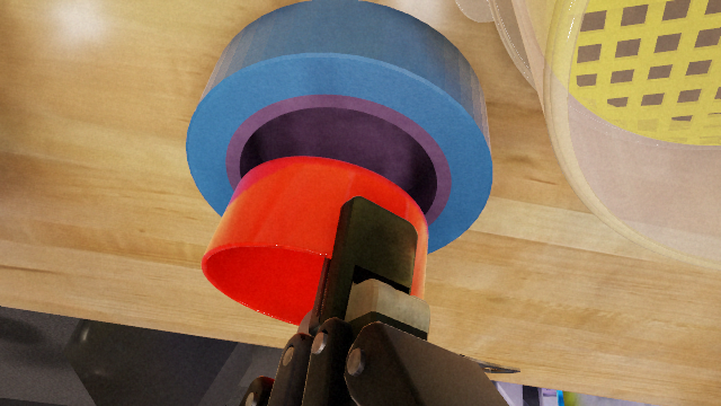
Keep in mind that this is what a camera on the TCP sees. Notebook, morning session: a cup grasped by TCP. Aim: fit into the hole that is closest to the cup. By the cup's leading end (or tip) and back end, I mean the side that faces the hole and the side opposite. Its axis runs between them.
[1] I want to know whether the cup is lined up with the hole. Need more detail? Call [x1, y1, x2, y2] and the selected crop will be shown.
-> [160, 40, 480, 360]
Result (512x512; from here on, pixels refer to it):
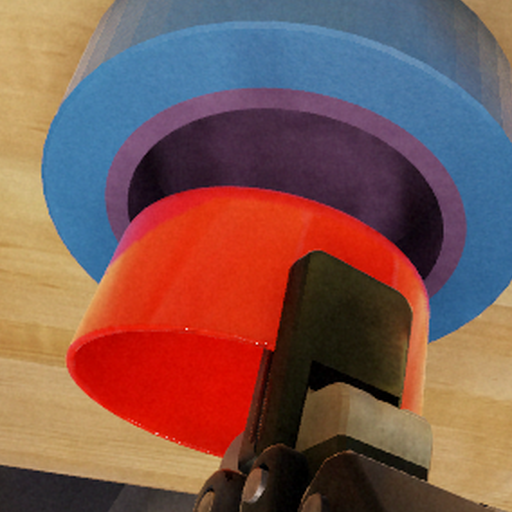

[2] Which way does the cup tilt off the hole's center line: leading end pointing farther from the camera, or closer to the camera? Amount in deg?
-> closer, 10°

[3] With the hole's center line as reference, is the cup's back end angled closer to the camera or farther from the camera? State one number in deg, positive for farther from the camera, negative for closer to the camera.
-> 10

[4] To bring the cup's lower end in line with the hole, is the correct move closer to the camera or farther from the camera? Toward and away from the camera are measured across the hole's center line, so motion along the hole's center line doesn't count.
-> closer

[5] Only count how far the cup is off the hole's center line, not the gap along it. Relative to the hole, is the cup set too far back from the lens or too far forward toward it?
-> Too far back from the lens, 3.0 mm.
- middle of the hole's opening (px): [284, 232]
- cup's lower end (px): [279, 268]
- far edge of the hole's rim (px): [270, 322]
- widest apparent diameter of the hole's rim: 318 px
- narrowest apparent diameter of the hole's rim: 212 px
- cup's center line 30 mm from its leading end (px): [246, 391]
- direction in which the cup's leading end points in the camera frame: [0.20, -0.84, 0.50]
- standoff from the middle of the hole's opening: 8.2 mm
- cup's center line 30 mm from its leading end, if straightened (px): [261, 382]
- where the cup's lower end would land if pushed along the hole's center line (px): [284, 241]
